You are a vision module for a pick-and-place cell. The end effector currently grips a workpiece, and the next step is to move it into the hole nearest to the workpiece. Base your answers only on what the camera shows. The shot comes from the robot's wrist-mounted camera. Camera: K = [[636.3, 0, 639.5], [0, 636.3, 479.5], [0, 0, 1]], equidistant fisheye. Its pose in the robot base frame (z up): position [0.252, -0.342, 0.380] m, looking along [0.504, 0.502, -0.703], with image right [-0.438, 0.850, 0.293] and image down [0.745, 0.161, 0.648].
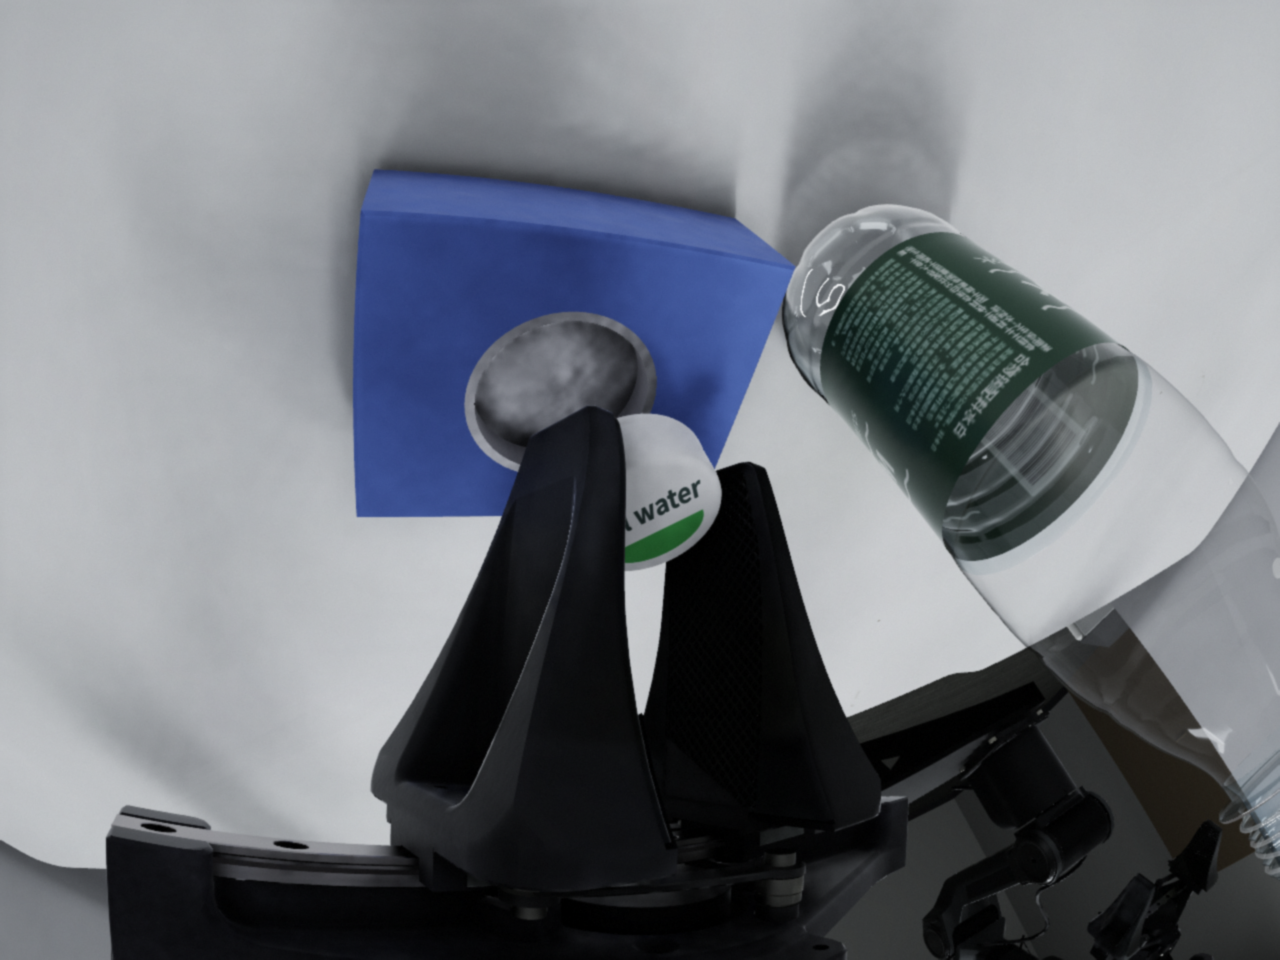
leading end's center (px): (629, 477)
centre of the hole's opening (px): (562, 400)
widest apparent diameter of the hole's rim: 176 px
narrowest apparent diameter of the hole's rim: 143 px
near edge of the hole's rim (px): (532, 328)
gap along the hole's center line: 17 mm
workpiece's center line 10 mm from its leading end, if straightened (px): (644, 511)
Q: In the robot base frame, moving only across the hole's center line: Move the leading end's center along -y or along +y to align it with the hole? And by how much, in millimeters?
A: -y, 13 mm
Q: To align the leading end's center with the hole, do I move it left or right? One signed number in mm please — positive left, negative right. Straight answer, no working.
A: 7
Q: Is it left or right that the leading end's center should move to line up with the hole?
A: left
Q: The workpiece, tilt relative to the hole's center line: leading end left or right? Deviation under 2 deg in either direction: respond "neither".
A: neither
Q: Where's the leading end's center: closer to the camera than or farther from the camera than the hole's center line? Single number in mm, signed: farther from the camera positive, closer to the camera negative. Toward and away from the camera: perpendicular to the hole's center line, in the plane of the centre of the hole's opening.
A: 12
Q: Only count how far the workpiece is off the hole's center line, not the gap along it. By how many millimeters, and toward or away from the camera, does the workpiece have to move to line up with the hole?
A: 12 mm toward the camera.
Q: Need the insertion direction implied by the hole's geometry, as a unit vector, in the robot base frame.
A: [0.00, 0.00, -1.00]
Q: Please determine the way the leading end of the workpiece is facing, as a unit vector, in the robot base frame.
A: [0.00, 0.00, -1.00]
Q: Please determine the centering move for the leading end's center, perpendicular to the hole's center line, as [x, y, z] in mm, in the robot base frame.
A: [-4.2, -12.8, 0.0]
